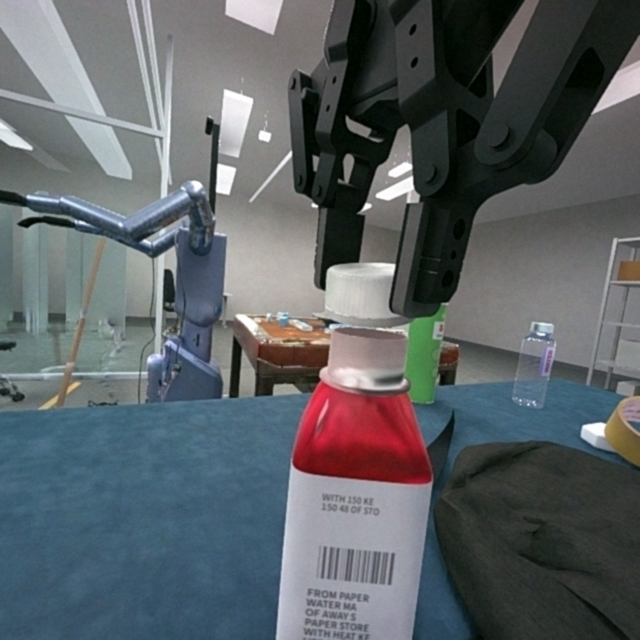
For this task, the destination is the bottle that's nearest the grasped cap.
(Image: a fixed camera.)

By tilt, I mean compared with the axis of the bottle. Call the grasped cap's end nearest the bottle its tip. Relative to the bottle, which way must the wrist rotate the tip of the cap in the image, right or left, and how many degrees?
Left, 2.7 degrees
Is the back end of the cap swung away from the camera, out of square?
No
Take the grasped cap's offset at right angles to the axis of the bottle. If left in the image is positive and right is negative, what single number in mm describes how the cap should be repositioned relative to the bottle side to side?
-1.0 mm
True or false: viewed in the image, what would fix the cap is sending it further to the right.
True
